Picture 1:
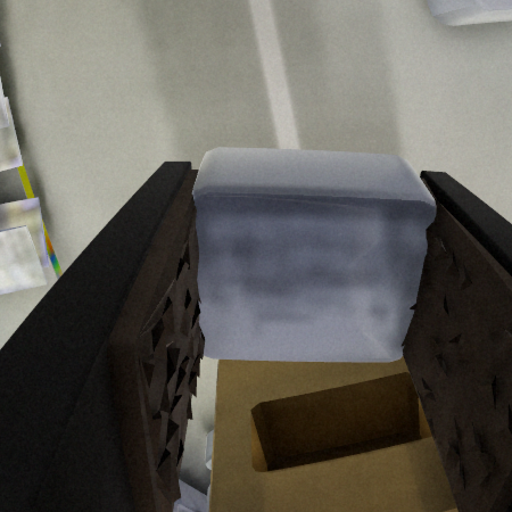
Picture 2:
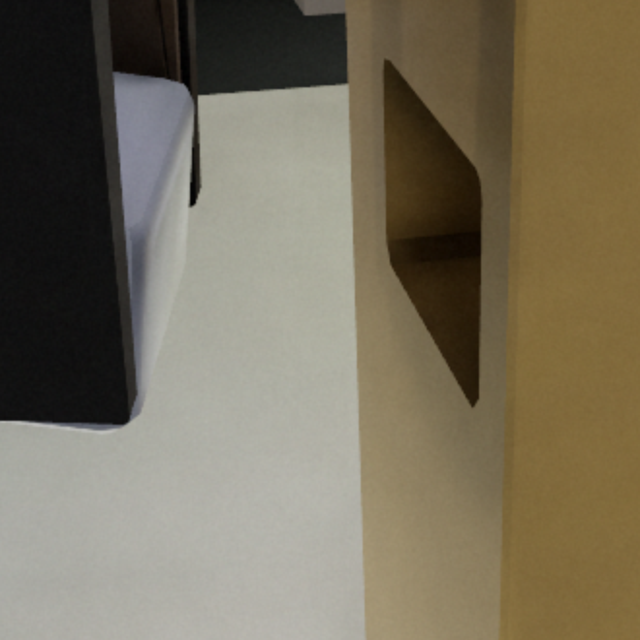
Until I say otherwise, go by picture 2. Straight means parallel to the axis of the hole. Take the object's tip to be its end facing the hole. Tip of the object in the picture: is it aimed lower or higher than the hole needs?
lower

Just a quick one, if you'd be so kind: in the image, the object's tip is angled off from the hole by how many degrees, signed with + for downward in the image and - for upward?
+13°

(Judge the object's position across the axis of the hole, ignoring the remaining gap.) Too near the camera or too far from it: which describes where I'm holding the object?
Too near the camera.

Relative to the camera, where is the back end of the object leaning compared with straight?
Away from the camera

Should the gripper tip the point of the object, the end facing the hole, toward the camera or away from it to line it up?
Away from it

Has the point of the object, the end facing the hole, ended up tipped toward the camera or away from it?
Toward the camera
